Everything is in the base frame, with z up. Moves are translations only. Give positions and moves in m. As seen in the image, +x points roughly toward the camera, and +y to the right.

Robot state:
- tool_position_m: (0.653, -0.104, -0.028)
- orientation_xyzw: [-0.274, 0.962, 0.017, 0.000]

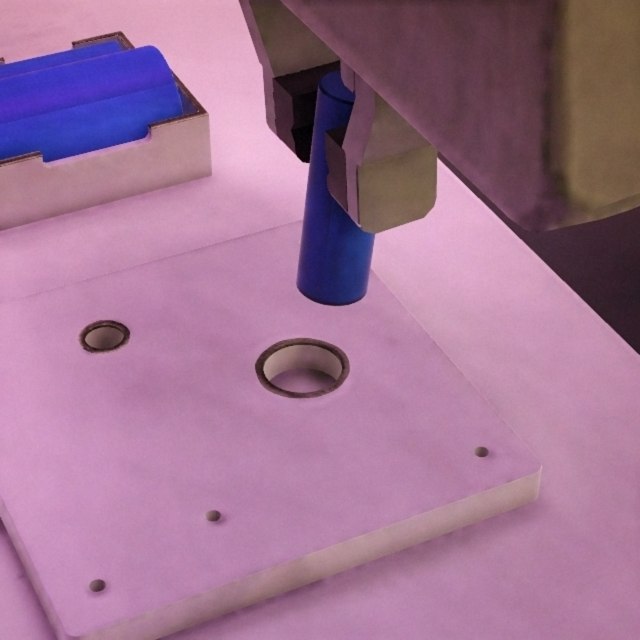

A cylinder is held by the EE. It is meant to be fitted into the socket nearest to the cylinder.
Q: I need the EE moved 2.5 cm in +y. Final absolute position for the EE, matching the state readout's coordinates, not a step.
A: (0.653, -0.079, -0.028)
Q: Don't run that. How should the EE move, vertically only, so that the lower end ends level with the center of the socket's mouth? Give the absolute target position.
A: (0.653, -0.104, -0.058)
